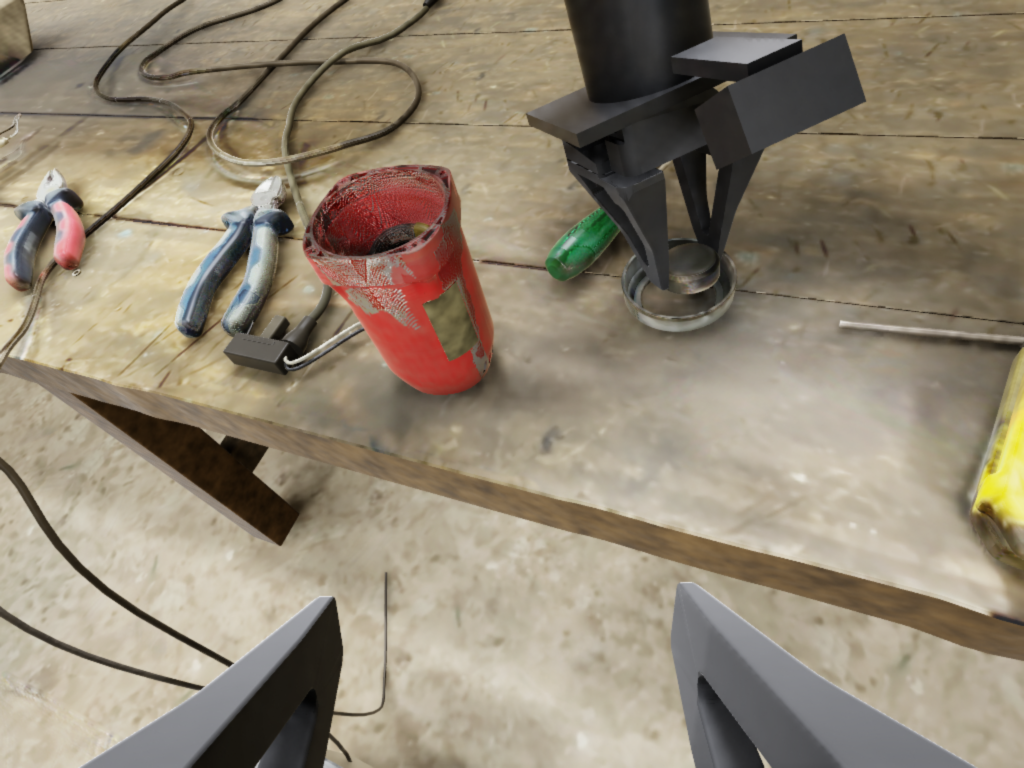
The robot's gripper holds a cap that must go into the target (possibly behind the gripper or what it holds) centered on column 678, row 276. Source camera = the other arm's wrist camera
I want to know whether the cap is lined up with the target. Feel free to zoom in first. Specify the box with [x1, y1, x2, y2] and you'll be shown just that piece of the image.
[520, 140, 760, 380]
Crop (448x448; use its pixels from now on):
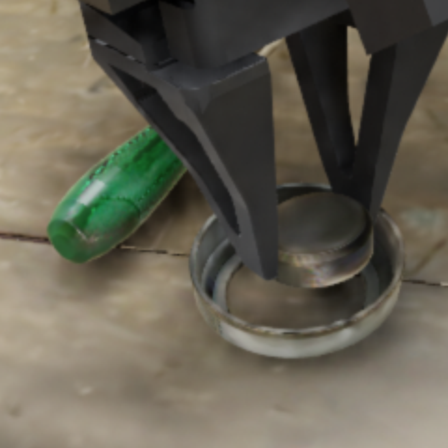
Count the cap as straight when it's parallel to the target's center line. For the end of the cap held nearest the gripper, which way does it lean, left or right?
left
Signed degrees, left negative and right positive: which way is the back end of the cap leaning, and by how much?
-5°
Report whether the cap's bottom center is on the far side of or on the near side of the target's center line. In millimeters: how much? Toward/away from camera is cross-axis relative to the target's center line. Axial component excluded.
Near side, 7.3 mm
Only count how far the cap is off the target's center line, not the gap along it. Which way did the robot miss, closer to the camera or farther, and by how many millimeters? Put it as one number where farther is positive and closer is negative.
-7.3 mm
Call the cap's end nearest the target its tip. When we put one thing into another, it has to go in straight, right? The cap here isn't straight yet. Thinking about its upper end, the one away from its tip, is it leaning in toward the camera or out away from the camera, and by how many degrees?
Out away from the camera, 7 degrees.
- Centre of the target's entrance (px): (295, 253)
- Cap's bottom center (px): (315, 253)
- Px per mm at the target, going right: 3.5
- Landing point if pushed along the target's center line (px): (315, 271)
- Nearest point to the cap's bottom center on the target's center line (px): (295, 236)
